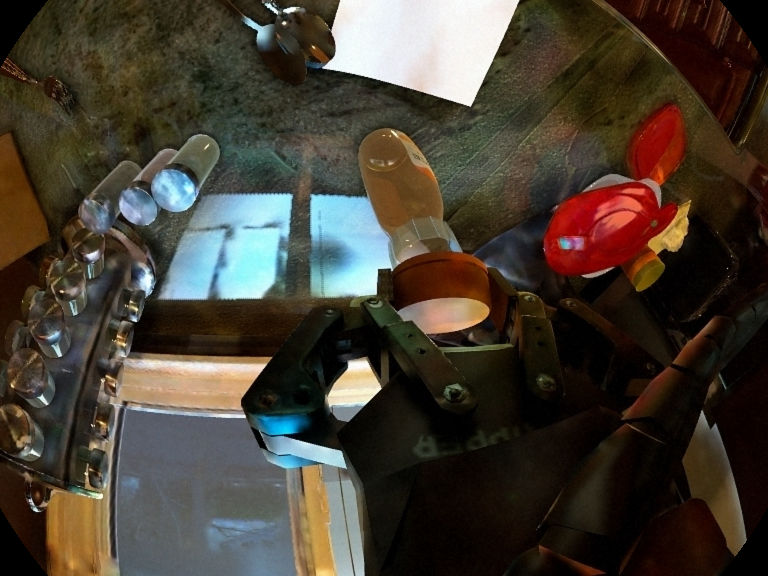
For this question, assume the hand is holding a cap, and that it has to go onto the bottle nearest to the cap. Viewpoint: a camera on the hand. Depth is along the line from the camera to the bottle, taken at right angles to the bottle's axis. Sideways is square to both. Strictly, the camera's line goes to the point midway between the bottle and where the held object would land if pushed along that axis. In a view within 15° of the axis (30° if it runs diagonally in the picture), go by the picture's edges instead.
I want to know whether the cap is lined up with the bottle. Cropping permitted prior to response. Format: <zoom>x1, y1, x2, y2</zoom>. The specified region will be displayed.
<zoom>320, 130, 570, 380</zoom>
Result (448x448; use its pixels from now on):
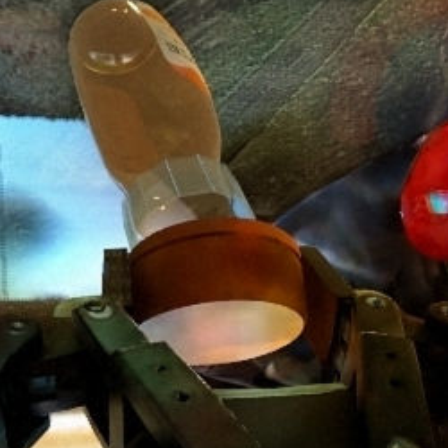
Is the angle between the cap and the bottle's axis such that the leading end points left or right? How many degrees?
13° right
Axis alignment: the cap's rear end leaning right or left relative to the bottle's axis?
Left
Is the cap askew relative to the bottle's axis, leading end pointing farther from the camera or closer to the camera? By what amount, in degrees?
9° closer
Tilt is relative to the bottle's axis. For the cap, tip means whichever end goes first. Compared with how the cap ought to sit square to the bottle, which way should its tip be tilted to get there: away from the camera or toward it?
Away from the camera
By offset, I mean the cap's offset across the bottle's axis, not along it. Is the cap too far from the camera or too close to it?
Too close to the camera, by 20.1 mm.
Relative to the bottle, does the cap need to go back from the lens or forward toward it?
Back from the lens, 20.1 mm.
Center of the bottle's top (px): (194, 239)
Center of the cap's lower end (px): (211, 264)
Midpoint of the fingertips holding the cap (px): (208, 270)
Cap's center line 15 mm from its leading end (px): (216, 309)
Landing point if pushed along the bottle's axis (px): (186, 200)
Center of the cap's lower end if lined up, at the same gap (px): (217, 302)
